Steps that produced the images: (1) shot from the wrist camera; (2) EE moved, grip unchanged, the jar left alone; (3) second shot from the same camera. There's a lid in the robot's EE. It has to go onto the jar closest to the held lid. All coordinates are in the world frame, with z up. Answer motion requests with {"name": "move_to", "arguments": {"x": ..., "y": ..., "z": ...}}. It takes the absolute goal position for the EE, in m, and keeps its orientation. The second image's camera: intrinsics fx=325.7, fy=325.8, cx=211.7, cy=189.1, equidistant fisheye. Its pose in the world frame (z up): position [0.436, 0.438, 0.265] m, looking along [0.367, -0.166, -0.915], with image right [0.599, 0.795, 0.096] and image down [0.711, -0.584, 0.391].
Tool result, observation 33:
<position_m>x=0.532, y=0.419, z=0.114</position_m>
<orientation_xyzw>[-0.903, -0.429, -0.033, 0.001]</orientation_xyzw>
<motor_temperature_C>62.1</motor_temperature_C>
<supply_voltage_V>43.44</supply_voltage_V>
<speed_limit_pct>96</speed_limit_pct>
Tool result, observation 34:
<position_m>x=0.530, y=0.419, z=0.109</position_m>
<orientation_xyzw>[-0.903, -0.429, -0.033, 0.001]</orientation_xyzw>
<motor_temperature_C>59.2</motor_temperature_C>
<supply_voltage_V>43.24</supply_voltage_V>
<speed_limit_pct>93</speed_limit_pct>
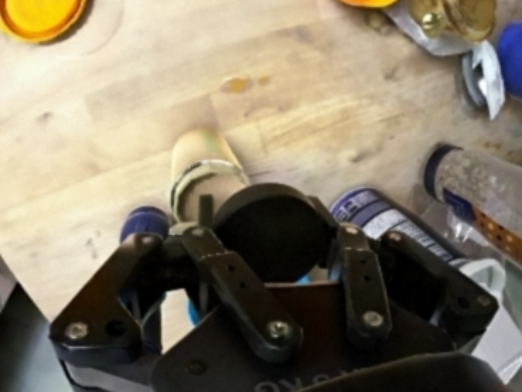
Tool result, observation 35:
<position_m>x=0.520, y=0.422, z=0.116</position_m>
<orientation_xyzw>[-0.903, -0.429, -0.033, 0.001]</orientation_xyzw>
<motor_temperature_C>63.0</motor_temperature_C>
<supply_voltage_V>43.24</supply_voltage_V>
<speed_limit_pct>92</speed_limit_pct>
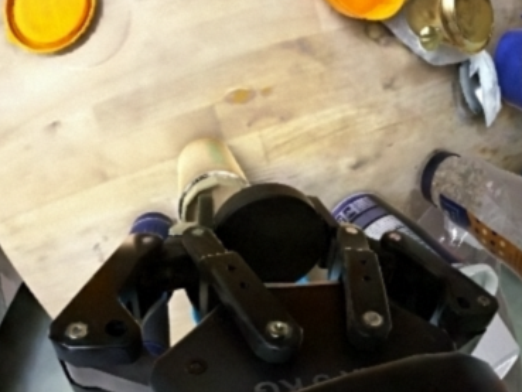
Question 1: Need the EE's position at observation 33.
x=0.532, y=0.419, z=0.114

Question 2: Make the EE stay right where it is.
{"name": "move_to", "arguments": {"x": 0.520, "y": 0.422, "z": 0.116}}

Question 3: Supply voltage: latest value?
43.24 V
